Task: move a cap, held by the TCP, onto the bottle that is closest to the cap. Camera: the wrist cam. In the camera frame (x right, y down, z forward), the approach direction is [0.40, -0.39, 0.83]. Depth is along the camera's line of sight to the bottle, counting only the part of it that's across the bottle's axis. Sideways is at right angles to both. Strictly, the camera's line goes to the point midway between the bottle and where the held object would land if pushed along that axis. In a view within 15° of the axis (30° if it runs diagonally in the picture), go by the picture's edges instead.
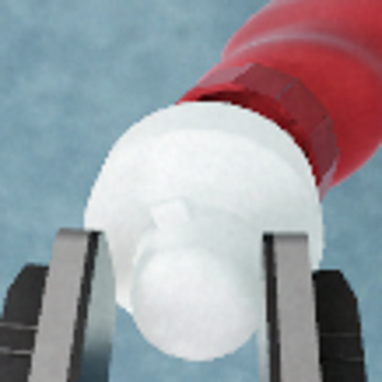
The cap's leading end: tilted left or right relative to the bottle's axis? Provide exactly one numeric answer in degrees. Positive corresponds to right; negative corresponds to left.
-16
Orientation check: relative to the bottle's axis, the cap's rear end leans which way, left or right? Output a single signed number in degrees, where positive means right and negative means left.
+16
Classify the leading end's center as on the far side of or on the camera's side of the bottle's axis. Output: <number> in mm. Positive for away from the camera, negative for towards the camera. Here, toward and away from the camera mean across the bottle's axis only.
+2
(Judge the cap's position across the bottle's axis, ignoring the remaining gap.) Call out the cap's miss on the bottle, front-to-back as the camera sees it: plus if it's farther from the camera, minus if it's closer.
+2 mm
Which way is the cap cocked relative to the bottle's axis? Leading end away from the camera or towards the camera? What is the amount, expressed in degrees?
away, 16 degrees
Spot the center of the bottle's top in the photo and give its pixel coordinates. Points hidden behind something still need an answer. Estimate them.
[234, 168]
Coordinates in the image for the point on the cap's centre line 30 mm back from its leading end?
[197, 294]
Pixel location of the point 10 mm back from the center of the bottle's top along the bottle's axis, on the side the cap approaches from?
[213, 190]
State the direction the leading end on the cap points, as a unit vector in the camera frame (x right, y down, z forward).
[0.02, -0.38, 0.92]
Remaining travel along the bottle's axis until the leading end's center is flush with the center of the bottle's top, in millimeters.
12 mm
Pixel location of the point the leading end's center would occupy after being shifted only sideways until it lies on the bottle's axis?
[209, 194]
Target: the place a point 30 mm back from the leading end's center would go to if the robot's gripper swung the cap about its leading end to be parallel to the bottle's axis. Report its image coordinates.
[125, 291]
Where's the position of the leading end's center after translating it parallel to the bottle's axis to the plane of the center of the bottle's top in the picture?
[231, 178]
